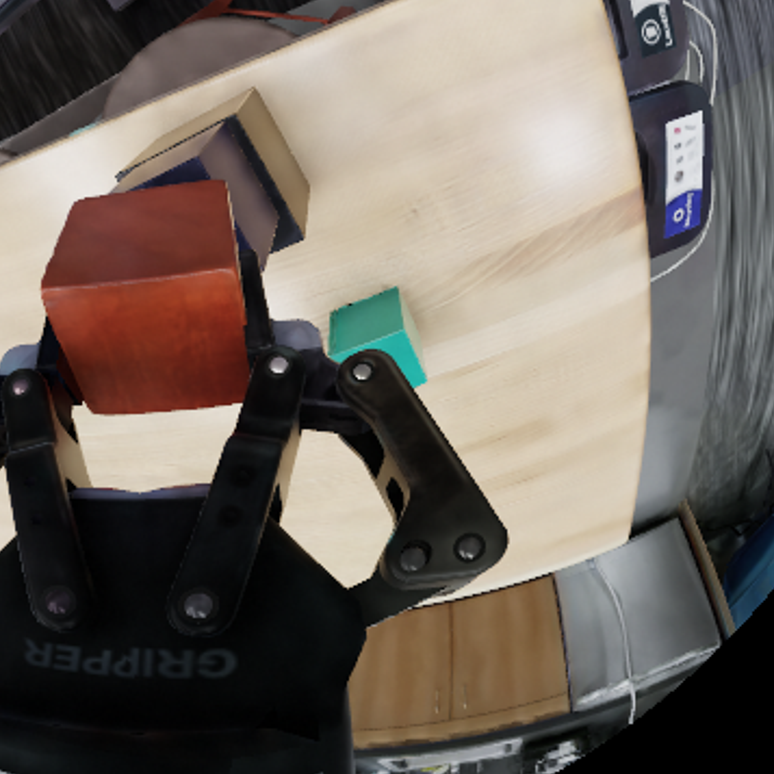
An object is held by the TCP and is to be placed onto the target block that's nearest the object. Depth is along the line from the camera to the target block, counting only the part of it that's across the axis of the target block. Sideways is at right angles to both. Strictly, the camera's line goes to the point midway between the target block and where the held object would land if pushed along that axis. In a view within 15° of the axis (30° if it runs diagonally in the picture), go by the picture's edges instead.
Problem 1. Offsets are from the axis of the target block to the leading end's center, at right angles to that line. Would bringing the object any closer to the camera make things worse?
Yes

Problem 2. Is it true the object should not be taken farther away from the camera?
No

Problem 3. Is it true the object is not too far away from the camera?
Yes

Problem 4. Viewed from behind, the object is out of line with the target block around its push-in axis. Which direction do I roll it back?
Counterclockwise

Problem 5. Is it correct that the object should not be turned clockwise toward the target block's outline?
Yes

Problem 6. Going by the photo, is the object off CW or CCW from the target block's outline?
It's off 21° CW.

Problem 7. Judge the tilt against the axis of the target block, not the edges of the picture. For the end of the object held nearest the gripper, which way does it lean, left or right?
right

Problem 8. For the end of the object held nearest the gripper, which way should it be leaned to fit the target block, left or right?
left

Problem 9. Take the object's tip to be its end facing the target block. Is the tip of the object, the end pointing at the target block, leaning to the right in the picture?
No
